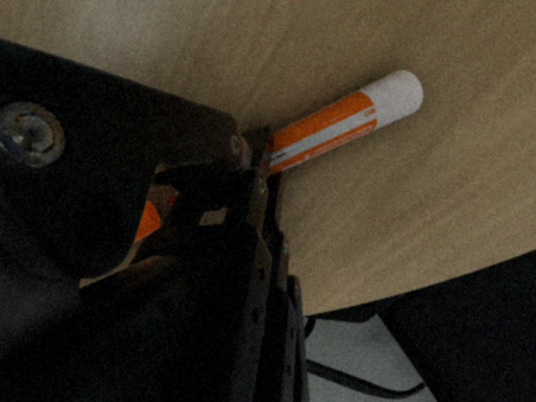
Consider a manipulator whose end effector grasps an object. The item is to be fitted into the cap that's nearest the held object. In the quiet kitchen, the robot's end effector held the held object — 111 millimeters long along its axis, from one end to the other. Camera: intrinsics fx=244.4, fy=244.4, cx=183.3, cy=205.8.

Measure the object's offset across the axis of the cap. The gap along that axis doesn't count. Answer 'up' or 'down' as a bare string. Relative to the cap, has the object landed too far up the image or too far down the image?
up
